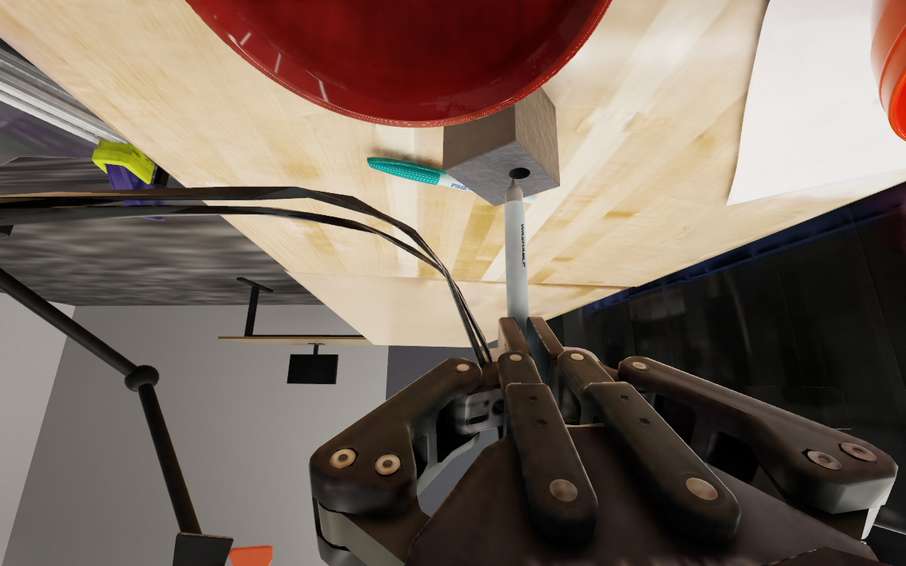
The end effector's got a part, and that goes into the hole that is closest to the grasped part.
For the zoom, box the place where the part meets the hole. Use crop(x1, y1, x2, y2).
crop(460, 150, 570, 260)
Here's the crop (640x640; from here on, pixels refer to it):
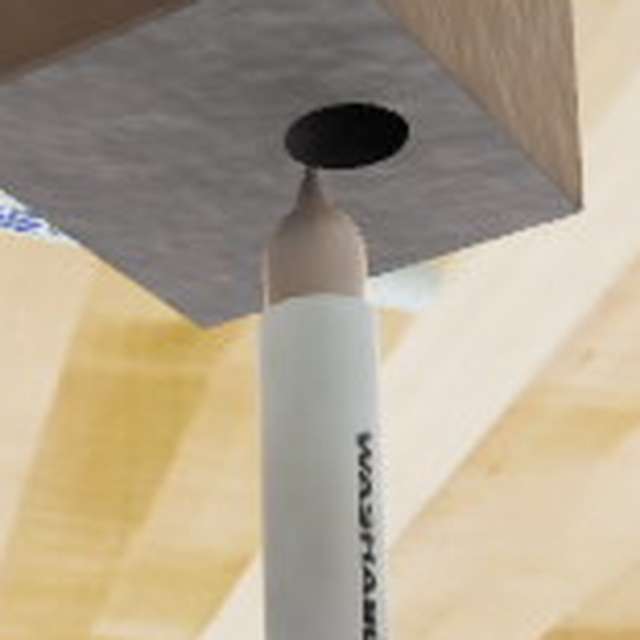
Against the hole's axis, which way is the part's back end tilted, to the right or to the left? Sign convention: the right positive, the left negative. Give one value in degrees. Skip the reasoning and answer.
0
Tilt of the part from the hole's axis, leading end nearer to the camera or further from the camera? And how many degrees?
Nearer, 1°
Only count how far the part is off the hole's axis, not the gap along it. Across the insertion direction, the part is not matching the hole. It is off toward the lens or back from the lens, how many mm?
Toward the lens, 2 mm.
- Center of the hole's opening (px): (346, 137)
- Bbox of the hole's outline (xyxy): [283, 103, 409, 169]
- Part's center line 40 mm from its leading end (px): (325, 598)
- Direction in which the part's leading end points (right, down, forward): [0.01, -0.97, 0.23]
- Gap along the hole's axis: 4 mm
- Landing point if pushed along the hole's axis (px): (309, 128)
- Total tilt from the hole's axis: 1°
